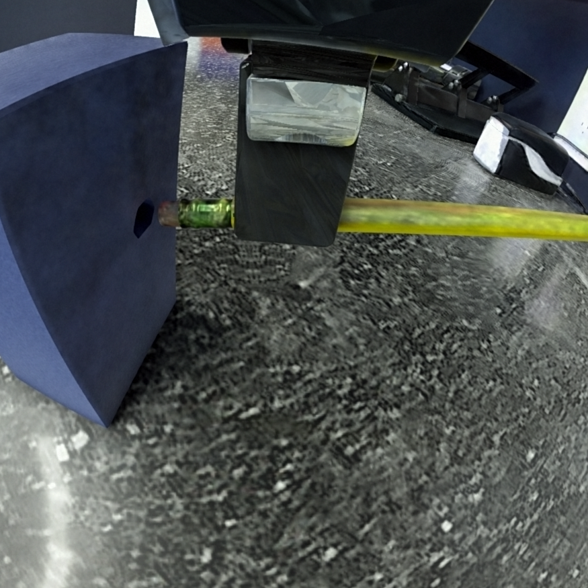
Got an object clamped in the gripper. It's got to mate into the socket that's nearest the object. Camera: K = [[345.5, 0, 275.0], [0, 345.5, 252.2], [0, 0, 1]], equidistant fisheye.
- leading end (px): [161, 213]
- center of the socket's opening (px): [144, 218]
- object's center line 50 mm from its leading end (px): [371, 215]
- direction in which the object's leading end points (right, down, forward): [-1.00, -0.02, 0.05]
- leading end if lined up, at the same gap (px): [158, 223]
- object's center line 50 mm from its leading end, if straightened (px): [362, 275]
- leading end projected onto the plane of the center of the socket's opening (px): [147, 209]
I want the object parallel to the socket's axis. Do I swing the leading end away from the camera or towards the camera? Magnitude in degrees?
towards, 1°
